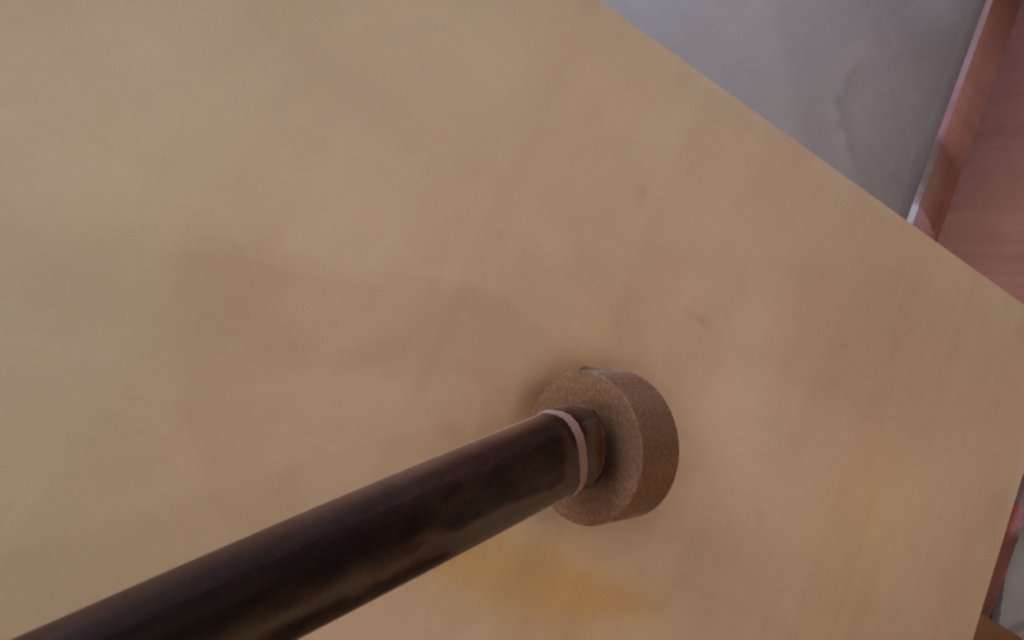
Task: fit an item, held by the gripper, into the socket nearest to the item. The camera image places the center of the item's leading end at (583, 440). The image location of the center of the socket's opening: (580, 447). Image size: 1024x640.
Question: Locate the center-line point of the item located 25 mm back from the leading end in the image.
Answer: (543, 460)
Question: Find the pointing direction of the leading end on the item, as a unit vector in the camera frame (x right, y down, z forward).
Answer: [0.65, -0.16, 0.74]
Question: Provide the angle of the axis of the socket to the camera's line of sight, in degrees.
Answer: 43
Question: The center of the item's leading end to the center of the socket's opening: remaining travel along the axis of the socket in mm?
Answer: 7.2 mm
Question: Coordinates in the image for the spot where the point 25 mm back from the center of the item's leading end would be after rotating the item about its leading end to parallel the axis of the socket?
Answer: (537, 444)
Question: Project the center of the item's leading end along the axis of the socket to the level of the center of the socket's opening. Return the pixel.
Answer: (596, 439)
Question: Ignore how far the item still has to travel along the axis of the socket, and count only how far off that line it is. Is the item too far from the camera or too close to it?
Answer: Too close to the camera, by 8.7 mm.
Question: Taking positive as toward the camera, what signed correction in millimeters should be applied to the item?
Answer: -8.7 mm
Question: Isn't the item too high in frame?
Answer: Yes
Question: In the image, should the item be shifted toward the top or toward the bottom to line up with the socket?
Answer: Toward the bottom
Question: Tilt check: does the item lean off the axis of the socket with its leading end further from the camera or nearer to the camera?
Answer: further
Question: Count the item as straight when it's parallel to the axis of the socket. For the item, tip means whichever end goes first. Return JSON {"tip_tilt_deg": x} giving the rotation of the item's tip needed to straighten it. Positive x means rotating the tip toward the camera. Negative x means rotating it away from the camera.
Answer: {"tip_tilt_deg": 4}
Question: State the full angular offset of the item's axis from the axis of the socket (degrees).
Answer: 13
